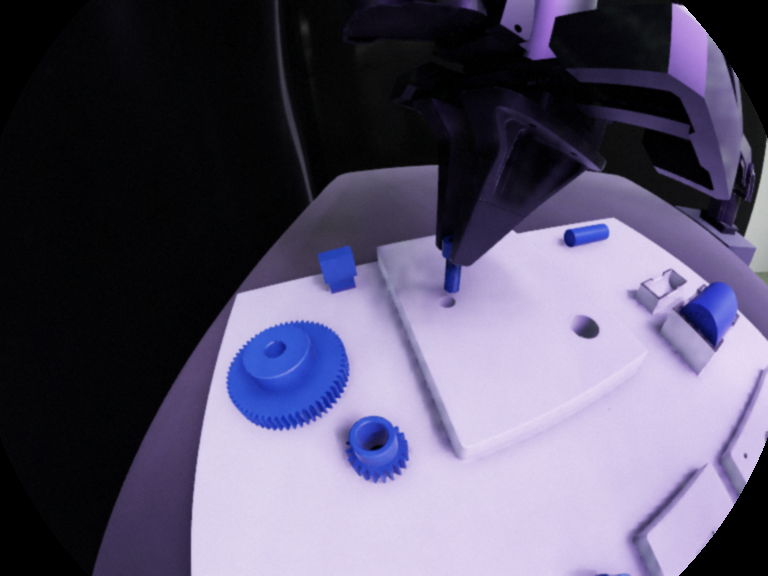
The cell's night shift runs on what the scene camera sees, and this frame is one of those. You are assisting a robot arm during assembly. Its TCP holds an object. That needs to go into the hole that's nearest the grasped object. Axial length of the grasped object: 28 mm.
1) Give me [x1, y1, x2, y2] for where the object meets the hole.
[410, 230, 510, 330]
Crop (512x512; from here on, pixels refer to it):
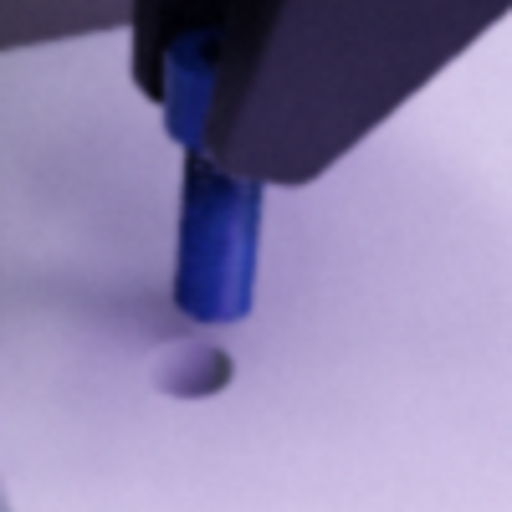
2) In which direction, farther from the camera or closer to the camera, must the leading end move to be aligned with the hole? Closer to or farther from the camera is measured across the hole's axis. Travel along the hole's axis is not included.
closer
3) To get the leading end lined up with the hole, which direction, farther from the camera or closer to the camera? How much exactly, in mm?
closer, 7.3 mm
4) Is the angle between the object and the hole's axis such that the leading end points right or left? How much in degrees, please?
left, 2°
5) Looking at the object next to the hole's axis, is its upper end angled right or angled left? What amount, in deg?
right, 2°
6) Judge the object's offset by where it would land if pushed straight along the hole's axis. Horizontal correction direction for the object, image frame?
left
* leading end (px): (212, 303)
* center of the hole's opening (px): (188, 367)
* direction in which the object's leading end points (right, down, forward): [0.07, 0.83, 0.56]
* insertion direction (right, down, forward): [0.12, 0.80, 0.59]
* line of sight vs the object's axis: 56°
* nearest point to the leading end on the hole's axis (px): (188, 347)
